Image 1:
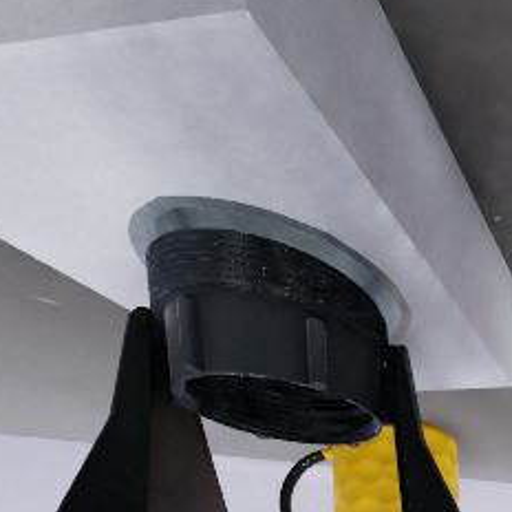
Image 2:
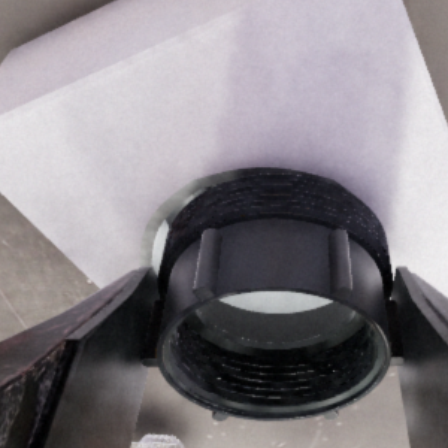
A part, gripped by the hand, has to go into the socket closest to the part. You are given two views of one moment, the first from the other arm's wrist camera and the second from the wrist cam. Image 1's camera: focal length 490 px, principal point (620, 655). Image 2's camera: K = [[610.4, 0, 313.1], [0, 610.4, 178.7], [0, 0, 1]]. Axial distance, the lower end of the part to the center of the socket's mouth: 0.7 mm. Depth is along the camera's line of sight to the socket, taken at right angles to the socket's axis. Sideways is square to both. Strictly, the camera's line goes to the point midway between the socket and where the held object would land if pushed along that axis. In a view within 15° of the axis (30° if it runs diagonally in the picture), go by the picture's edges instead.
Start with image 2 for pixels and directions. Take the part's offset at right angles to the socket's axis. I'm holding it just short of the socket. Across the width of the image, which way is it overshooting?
To the right.
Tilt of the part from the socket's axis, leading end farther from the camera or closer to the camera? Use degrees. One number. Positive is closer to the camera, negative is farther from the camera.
1.0
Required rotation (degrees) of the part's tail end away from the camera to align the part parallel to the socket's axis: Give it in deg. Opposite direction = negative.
-1.0
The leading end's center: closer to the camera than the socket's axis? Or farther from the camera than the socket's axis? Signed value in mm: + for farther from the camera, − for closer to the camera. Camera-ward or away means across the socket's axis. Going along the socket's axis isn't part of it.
-4.3
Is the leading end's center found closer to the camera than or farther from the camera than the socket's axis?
closer
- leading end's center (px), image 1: (278, 300)
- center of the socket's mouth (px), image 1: (287, 291)
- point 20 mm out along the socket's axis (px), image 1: (291, 365)
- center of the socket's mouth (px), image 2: (265, 263)
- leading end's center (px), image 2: (278, 253)
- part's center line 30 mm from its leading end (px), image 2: (276, 354)
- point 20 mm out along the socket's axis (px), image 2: (264, 325)
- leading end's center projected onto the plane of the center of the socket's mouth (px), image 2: (278, 252)
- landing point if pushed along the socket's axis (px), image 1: (278, 297)
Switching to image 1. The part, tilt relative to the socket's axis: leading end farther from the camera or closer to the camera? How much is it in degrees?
farther, 1.2°
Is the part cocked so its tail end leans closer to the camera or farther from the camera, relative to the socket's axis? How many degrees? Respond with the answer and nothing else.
closer, 1.2°
